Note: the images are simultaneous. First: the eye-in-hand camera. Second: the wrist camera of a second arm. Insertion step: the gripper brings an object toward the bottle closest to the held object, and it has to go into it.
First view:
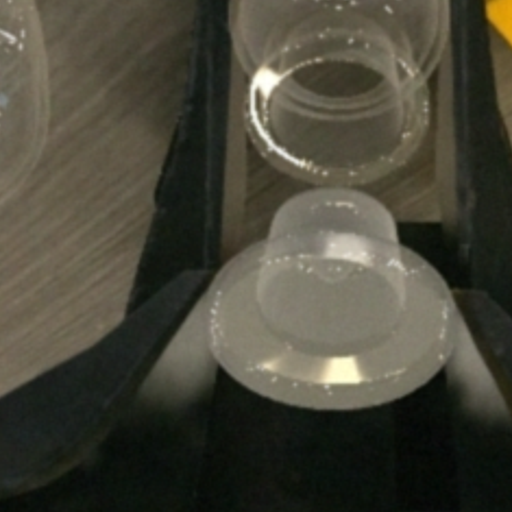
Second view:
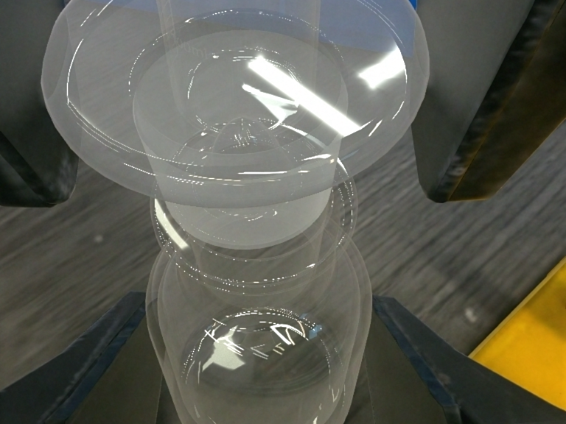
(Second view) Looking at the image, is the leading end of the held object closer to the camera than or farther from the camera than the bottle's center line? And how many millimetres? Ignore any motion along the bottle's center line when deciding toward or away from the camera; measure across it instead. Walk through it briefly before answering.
The second view: leading end at x=247, y=179, bottle at x=253, y=194
The first view: leading end at x=333, y=234, bottle at x=336, y=118
Let g be the gap along the axis, d the offset away from the second view's camera, and s the offset to the right in the second view
s ≈ -0.8 mm
In the second view it looks 1.9 mm out along the axis: 0.61 g + 0.79 d = 1.9
In the first view it looks 19.6 mm out along the axis: 0.6 g - 0.8 d - 0.05 s = 19.6
Solving: g = 17.6 mm, d = -11.2 mm
Answer: Closer, 11.2 mm
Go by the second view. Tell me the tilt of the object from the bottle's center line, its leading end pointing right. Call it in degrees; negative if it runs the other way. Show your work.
Leading end at x=247, y=179
20 mm back along its center line: x=237, y=54
If it were straight, that would be at x=239, y=55
The difference has a component of 2.6 px left
At about 9.83 px/mm, that's 2.6 / 9.83 = 0.3 mm
Its back end leans asin(0.3 / 20) = 1° that way, so its leading end points right
Answer: 1
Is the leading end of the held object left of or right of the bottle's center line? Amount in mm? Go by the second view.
Left, 0.8 mm
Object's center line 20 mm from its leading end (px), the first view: x=329, y=323
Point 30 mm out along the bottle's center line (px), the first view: x=334, y=237
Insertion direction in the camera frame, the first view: [0.02, -0.65, 0.76]
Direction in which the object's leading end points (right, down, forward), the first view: [0.04, -0.64, 0.77]
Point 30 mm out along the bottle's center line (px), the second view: x=246, y=43
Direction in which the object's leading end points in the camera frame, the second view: [0.01, 0.60, 0.80]
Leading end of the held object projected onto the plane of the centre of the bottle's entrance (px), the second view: x=252, y=254
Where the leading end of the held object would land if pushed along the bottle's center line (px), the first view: x=334, y=167
